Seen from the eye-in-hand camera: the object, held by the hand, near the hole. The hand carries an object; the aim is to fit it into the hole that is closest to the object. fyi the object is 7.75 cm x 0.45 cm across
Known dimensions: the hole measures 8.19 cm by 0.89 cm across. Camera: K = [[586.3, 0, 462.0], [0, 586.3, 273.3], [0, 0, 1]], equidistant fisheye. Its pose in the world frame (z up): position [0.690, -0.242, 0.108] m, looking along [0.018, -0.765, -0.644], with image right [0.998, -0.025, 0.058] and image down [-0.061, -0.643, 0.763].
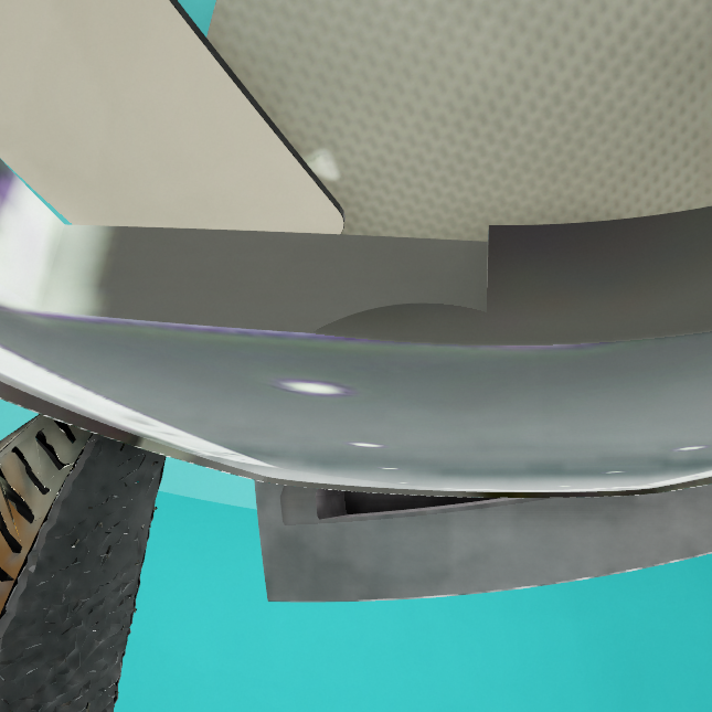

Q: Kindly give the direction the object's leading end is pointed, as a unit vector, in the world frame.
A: [-0.06, -0.96, -0.28]
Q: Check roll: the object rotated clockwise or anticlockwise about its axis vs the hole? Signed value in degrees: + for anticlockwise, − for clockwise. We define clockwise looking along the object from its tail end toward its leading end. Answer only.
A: -9
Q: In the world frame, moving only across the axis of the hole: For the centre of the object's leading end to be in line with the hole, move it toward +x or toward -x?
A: +x
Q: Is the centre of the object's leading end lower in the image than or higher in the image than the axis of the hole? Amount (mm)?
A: higher, 0.2 mm
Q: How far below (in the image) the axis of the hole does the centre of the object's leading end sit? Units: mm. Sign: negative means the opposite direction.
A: -0.2
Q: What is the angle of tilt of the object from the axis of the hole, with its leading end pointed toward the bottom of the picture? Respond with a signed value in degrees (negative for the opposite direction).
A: 5
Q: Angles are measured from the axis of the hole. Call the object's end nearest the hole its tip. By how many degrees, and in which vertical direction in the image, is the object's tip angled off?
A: 5° down
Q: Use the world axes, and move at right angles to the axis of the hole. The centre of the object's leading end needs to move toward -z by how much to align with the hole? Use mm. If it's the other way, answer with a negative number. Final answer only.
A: -0.4
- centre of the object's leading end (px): (460, 485)
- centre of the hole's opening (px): (482, 484)
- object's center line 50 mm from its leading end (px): (480, 463)
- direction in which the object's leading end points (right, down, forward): [-0.05, 0.40, 0.91]
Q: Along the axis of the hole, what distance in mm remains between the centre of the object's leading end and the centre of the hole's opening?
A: Can't tell exactly from nearly end-on: about 7 to 21 mm. A side view would help.
